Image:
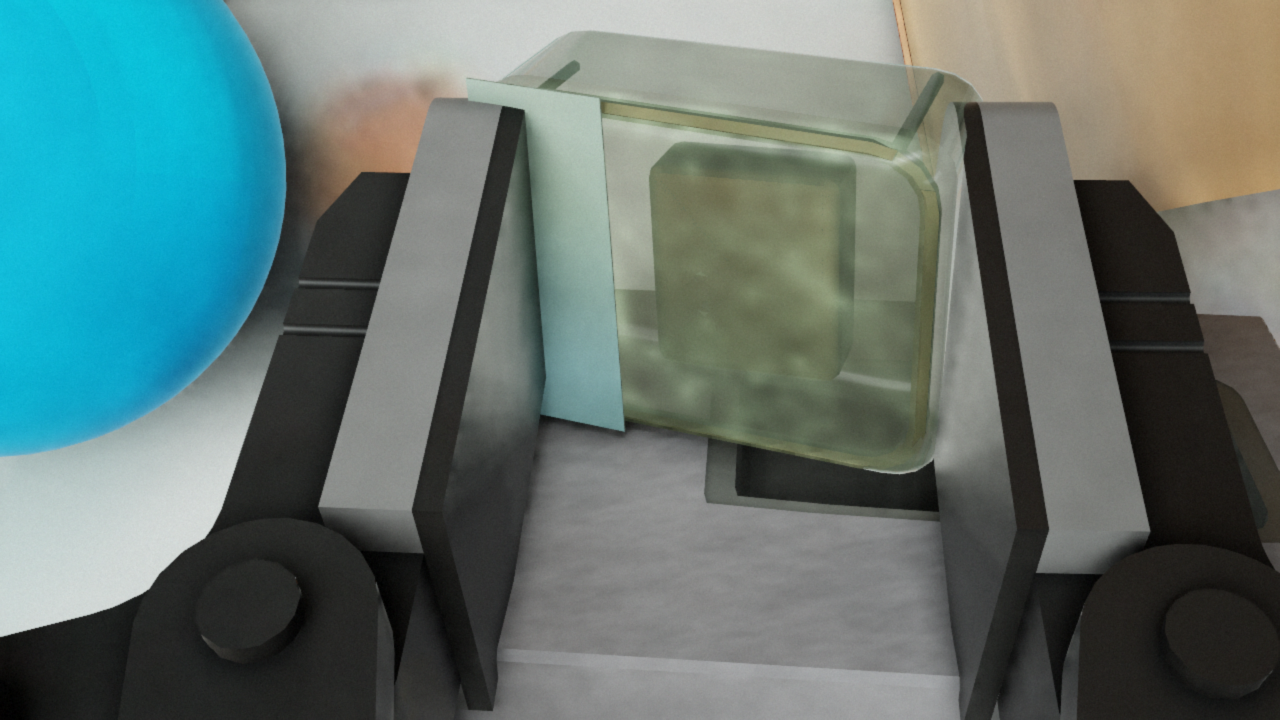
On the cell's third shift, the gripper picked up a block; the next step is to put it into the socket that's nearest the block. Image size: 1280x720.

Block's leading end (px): (728, 413)
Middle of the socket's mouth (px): (986, 439)
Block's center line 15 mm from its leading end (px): (728, 246)
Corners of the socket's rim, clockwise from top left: (740, 359), (1207, 381), (1279, 534), (734, 505)
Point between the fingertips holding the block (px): (737, 256)
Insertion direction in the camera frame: [0.00, 0.85, 0.53]
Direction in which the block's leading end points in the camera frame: [0.04, 0.84, 0.54]
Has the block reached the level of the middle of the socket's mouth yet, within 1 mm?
Yes
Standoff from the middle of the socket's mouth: 0.8 mm
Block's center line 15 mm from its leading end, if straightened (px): (735, 245)
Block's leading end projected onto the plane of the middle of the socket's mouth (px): (728, 421)
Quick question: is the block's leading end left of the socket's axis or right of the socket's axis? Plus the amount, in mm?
20.2 mm left
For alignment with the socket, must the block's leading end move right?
Yes
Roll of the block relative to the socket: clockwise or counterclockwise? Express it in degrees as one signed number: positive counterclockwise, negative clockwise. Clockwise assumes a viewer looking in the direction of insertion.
-16
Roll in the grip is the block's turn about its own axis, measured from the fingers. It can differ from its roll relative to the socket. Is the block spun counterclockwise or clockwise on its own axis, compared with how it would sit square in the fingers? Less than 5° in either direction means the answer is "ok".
Clockwise
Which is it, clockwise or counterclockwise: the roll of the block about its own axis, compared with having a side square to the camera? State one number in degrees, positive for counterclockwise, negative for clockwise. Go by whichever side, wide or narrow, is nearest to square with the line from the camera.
-17
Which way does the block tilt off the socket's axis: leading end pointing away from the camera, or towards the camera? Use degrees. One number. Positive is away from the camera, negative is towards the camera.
+1
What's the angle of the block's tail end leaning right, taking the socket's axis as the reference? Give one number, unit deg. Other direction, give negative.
-2
